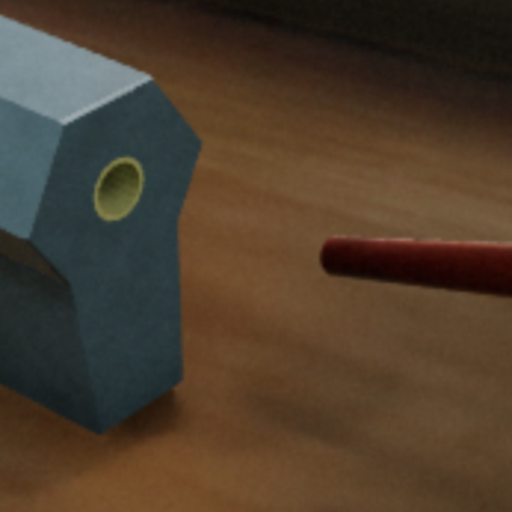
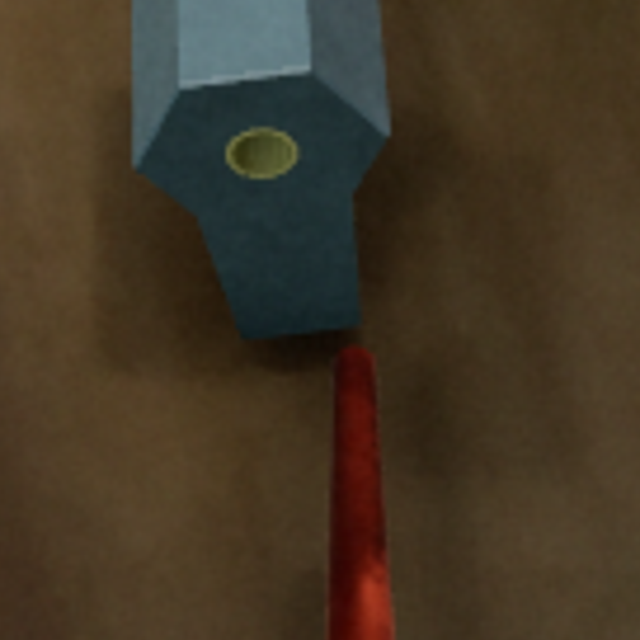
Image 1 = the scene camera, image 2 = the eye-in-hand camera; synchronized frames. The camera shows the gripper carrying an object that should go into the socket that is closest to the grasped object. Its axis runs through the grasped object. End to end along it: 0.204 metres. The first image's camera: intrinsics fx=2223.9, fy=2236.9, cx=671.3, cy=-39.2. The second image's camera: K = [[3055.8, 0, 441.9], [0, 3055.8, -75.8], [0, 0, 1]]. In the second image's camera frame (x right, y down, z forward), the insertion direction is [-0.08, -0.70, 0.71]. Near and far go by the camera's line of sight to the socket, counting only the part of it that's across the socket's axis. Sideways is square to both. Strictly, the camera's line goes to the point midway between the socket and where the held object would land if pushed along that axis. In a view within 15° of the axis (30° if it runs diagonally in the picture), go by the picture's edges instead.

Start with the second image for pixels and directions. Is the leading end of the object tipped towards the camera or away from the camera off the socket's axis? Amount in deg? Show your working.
If it were straight, the object would be seen about 52° from end-on
It's seen about 35° from end-on
Its back end leans 52 - 35 = 17° towards the camera, so its leading end points away from the camera
So: 17° away
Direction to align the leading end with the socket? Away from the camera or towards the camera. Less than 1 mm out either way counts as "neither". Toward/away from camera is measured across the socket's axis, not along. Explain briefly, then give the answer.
The second image: leading end at (354, 358), socket at (262, 153)
The first image: leading end at (327, 255), socket at (118, 189)
Let g be the gap along the axis, d the offset away from the second image's camera, and s the offset to the right in the second image
s ≈ 6.5 mm
In the second image it looks 16.6 mm out along the axis: 0.75 g + 0.66 d - 0.01 s = 16.6
In the first image it looks -2.1 mm across the axis (down is positive): 0.8 d - 0.6 s = -2.1
Solving: g = 20.2 mm, d = 2.2 mm
So: towards
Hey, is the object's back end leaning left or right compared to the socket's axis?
left
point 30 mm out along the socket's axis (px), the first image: (359, 295)
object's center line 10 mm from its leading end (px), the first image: (404, 262)
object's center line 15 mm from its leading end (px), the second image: (354, 474)
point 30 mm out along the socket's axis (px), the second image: (276, 446)
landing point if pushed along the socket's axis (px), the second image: (340, 166)
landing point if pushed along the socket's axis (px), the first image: (171, 187)
